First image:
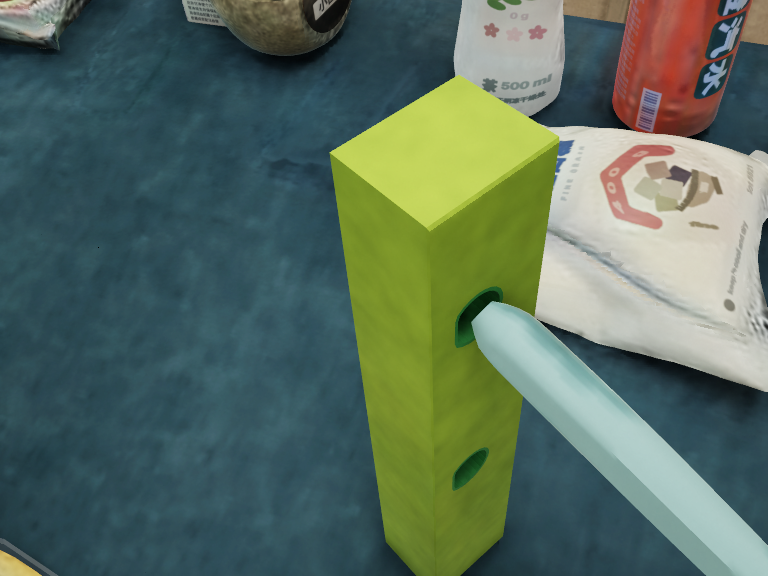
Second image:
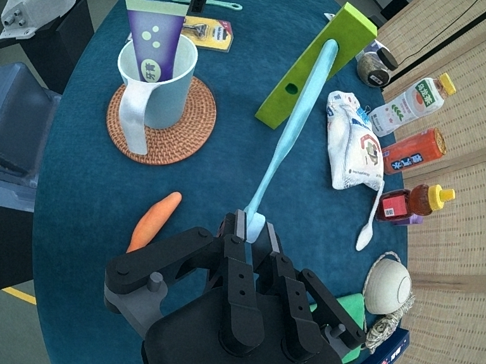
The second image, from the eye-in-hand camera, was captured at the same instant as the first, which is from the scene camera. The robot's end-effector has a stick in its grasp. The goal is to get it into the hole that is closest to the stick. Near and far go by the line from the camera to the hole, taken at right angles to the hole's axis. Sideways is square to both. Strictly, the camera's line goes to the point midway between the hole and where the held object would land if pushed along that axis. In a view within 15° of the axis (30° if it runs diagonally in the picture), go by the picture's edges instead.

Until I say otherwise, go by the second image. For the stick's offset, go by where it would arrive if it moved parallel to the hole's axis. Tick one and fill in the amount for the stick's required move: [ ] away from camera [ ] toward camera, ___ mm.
Away from camera, 7.5 mm
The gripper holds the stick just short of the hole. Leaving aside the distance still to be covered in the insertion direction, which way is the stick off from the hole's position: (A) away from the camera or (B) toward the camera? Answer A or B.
B
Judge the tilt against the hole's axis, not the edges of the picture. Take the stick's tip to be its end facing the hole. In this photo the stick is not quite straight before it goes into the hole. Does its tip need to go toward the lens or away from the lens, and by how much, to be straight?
Away from the lens, 23°
